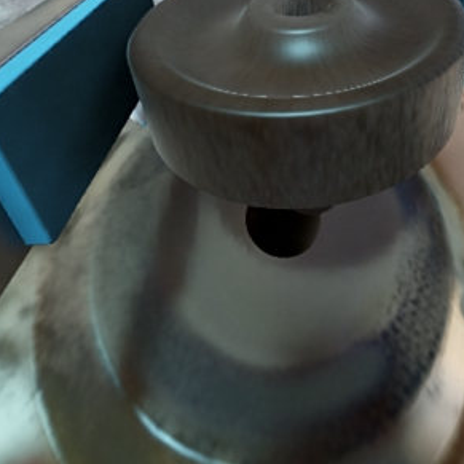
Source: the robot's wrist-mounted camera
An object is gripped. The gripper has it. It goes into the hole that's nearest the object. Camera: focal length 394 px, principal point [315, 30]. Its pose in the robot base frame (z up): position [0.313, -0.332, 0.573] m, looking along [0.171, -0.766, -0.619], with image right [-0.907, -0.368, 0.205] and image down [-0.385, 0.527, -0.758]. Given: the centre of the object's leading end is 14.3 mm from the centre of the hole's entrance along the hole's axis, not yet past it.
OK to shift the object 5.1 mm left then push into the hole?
No. Swing the object's top 17° right and 6° towards the camera, pivoting on its lower end. Then make that move, and push it straight in.
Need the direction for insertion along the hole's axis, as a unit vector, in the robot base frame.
[0.00, 0.00, -1.00]
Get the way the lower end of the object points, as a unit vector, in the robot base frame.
[-0.30, 0.08, -0.95]
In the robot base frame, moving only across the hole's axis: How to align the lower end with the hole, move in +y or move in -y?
+y
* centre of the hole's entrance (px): [283, 216]
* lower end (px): [313, 192]
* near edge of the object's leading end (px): [303, 216]
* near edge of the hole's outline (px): [268, 255]
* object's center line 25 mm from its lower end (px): [307, 117]
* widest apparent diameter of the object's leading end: 58 px
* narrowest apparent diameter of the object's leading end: 48 px
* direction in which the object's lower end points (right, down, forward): [0.05, 0.88, 0.47]
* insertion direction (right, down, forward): [-0.20, 0.76, 0.62]
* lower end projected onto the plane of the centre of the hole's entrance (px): [303, 217]
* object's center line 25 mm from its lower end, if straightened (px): [336, 134]
